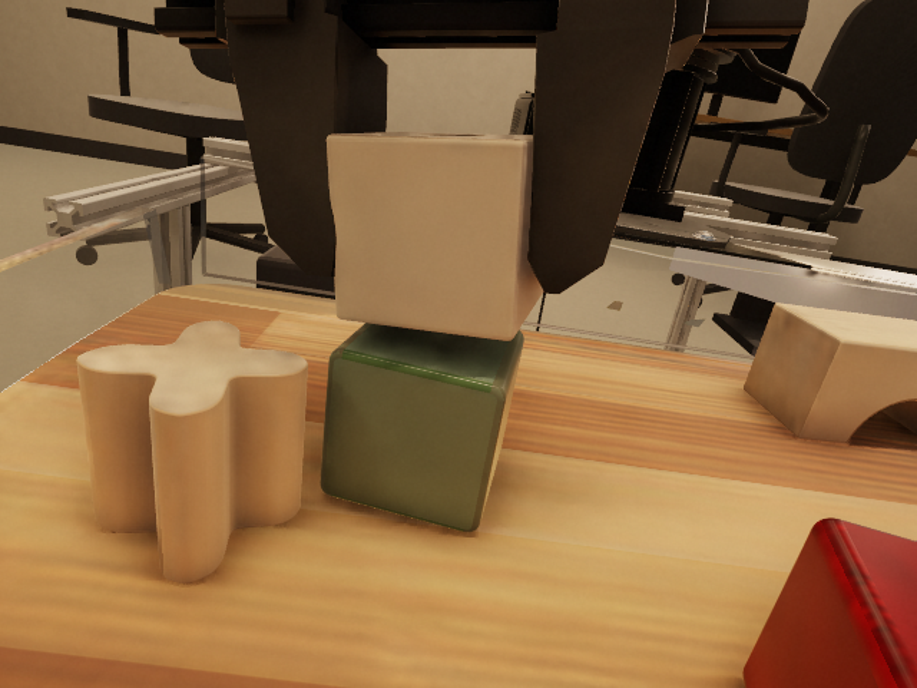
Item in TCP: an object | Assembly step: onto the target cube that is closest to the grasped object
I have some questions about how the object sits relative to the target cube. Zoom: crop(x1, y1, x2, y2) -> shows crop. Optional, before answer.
crop(240, 60, 660, 480)
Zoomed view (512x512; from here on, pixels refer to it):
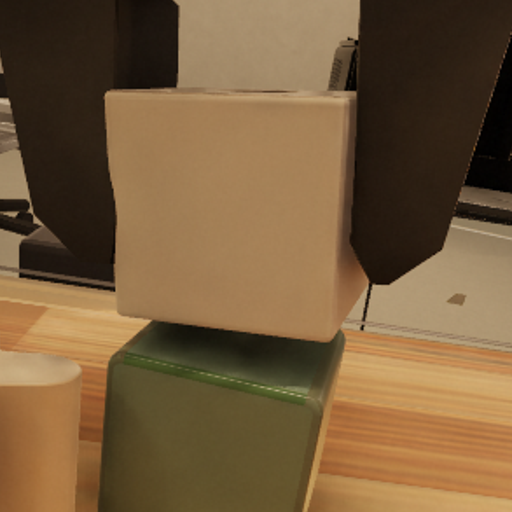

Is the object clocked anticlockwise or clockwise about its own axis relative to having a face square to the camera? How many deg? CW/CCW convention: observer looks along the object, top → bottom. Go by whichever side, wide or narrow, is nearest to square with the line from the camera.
18° clockwise

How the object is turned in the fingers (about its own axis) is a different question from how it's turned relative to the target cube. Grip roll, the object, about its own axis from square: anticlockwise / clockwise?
clockwise

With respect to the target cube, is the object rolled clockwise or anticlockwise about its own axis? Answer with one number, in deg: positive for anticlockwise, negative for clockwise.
-6

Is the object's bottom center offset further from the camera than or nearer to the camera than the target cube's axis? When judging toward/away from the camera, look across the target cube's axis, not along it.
further

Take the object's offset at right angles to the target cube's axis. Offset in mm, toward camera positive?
-3.2 mm

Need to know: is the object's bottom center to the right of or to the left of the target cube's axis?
right

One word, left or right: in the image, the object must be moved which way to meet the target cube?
left

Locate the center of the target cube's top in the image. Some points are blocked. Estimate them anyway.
(240, 337)

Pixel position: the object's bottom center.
(253, 299)

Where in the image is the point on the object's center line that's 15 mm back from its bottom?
(254, 197)

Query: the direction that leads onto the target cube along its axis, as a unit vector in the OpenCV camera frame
[-0.15, 0.91, 0.38]

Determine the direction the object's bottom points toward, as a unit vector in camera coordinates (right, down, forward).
[-0.02, 0.93, 0.36]

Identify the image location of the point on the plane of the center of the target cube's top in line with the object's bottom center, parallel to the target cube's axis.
(248, 331)

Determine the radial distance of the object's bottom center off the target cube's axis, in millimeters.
3.4
